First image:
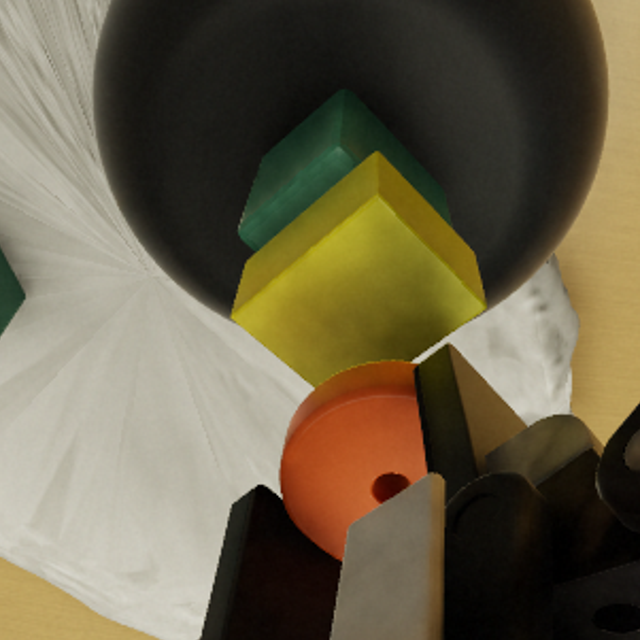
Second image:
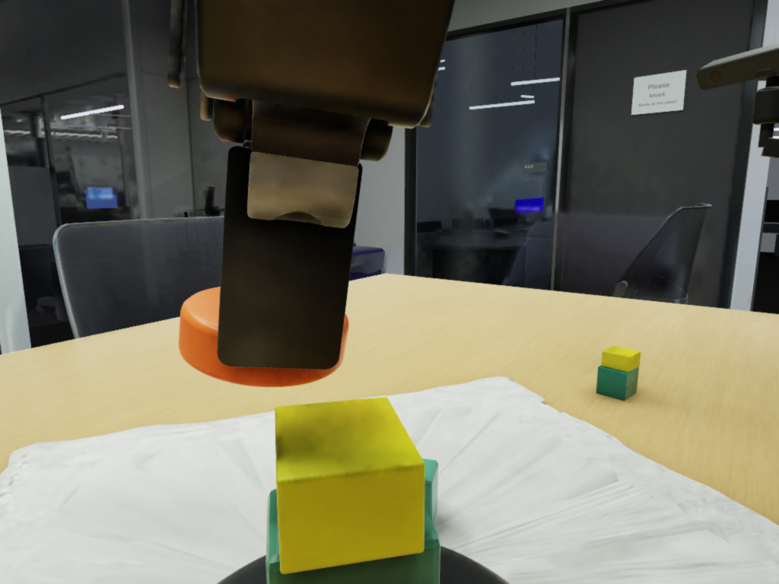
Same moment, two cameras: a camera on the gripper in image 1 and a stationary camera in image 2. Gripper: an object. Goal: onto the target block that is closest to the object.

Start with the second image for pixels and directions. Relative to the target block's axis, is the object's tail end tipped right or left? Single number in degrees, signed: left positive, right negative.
-8.2

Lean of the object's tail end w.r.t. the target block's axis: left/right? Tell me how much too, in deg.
8.2 degrees right

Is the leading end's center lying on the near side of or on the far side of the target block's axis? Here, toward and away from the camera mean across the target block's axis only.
far side

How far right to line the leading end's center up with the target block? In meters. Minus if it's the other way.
0.0166

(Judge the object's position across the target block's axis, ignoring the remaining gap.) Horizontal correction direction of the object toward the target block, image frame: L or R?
R

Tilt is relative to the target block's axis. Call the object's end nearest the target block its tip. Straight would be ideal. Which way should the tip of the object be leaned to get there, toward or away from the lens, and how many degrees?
Toward the lens, 6.5°
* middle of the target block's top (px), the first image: [357, 313]
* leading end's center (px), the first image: [390, 452]
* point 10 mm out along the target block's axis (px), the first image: [356, 346]
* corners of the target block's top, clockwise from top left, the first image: [227, 318], [378, 192], [490, 309], [341, 413]
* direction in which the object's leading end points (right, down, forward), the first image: [0.03, -0.44, 0.90]
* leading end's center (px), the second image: [264, 352]
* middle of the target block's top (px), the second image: [341, 430]
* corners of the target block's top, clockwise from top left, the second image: [273, 405], [387, 395], [426, 462], [275, 480]
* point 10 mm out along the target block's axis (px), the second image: [340, 388]
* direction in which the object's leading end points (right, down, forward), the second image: [-0.16, 0.95, 0.27]
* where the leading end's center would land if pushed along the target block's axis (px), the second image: [267, 424]
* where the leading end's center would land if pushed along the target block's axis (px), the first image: [389, 388]

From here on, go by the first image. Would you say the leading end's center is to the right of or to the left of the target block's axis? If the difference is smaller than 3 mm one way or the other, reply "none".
right

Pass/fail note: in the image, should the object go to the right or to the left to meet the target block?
To the left
